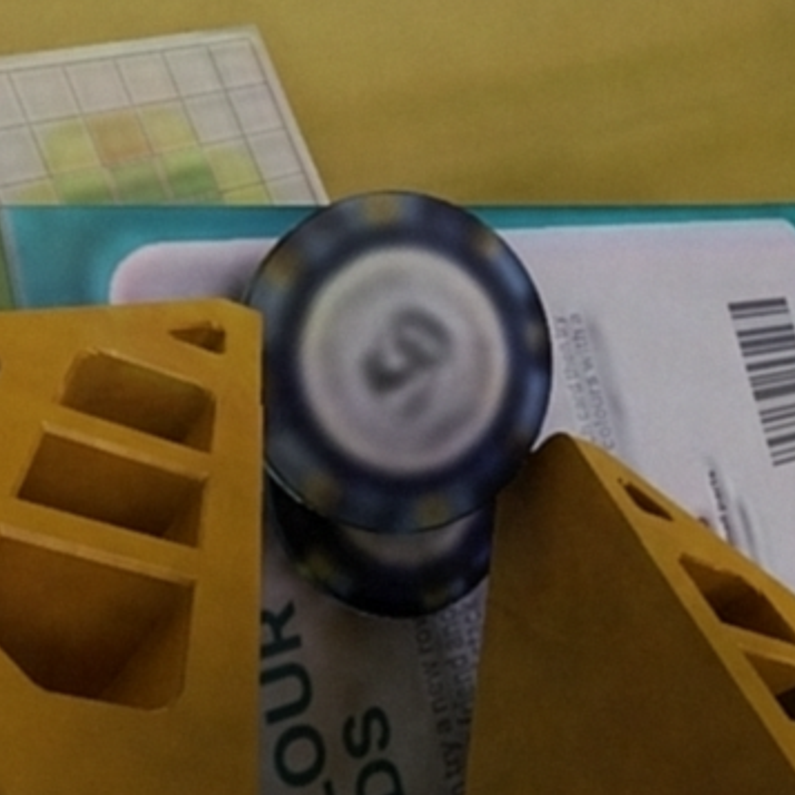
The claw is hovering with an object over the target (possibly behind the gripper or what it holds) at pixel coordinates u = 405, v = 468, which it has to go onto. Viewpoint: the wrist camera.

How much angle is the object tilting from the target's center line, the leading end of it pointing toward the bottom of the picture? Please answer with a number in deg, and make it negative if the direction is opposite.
-8
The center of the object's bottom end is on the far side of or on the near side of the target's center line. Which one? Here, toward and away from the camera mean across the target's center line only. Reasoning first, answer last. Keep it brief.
Leading end at [397, 361], target at [405, 468]
Gap along the axis ≈ 17.1 mm
Pushed straight on, it lands at [333, 389]
Its miss has a component of 44.4 px to the near side
Scale that way ≈ 6.33 px/mm
Offset = 44.4 / 6.33 = 7.0 mm
So: Near side
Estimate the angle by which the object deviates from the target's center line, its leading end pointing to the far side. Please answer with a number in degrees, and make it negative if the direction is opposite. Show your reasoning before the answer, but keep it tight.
If it were straight, the object would be seen about 33° from end-on
It's seen about 22° from end-on
Its tail end leans 33 - 22 = 11° to the near side, so its leading end points to the far side
So: 11
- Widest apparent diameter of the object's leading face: 335 px
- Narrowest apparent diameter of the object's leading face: 310 px
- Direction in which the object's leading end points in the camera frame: [-0.39, 0.05, 0.92]
